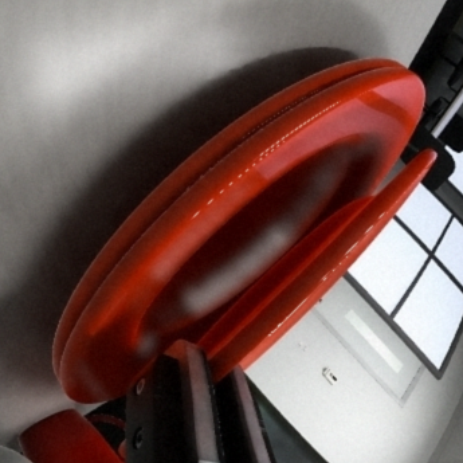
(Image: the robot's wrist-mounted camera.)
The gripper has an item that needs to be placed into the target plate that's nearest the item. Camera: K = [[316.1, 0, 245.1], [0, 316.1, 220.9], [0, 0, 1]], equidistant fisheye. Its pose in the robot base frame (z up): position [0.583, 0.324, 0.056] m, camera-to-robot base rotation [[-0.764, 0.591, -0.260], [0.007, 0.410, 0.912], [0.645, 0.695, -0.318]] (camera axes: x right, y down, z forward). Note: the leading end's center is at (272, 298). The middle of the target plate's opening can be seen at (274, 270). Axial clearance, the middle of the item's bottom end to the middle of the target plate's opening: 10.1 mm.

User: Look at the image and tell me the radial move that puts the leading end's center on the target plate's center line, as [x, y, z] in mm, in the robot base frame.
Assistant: [-7.8, -22.6, 0.0]
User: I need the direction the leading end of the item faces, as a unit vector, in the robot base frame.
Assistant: [0.04, 0.04, -1.00]
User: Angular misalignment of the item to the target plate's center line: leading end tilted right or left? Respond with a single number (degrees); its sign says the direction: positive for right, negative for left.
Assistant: -3
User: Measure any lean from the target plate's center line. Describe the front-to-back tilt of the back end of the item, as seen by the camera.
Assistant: Leaning toward the camera
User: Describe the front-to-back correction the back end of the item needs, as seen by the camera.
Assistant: Leaning away from the camera
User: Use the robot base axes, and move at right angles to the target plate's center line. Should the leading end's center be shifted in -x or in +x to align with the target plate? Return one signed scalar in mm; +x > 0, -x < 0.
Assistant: -7.8
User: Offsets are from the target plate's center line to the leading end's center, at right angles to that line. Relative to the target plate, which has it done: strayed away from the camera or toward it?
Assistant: away
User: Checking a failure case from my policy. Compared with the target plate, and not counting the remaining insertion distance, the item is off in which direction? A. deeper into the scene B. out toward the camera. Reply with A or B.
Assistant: A
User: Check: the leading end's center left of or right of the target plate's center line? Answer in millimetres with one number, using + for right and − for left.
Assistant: -12.2
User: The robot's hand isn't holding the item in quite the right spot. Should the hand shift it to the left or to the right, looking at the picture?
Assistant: It should shift it to the right.
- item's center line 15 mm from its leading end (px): (288, 314)
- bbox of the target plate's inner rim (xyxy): [78, 89, 418, 399]
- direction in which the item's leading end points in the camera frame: [-0.67, -0.65, 0.34]
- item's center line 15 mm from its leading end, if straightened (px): (288, 315)
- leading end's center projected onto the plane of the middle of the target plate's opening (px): (262, 287)
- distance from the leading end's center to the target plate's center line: 23.9 mm
